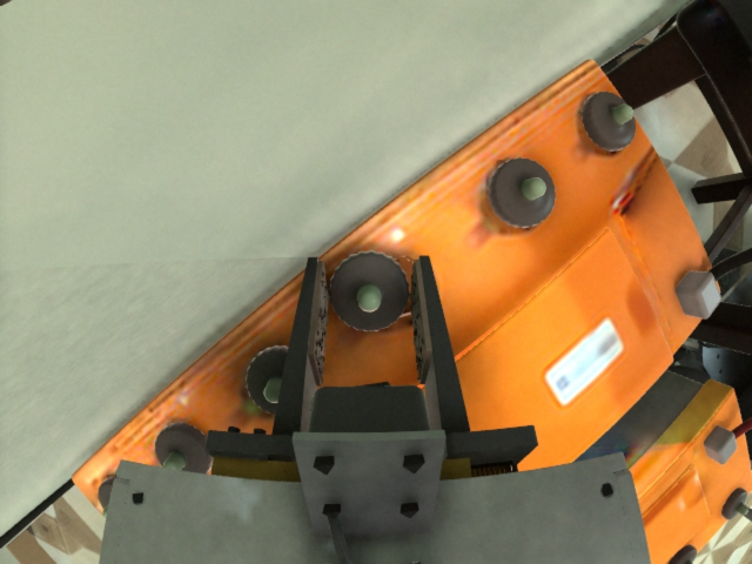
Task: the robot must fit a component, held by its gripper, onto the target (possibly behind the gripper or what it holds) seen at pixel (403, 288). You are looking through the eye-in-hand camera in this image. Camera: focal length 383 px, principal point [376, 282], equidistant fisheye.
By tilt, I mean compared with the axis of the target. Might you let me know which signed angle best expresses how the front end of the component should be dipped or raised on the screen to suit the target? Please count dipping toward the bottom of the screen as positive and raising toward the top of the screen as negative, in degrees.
+7°
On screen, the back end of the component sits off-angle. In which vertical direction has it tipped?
Down
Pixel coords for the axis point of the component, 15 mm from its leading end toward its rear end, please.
[369, 296]
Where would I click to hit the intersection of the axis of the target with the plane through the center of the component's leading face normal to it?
[404, 289]
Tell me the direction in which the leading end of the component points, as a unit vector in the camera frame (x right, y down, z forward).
[-0.02, -0.19, 0.98]
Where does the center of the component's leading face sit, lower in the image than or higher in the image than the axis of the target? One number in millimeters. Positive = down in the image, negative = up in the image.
-0.1
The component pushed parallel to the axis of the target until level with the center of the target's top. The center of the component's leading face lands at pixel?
[369, 288]
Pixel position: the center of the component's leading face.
[369, 289]
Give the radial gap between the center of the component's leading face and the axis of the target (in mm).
16.1
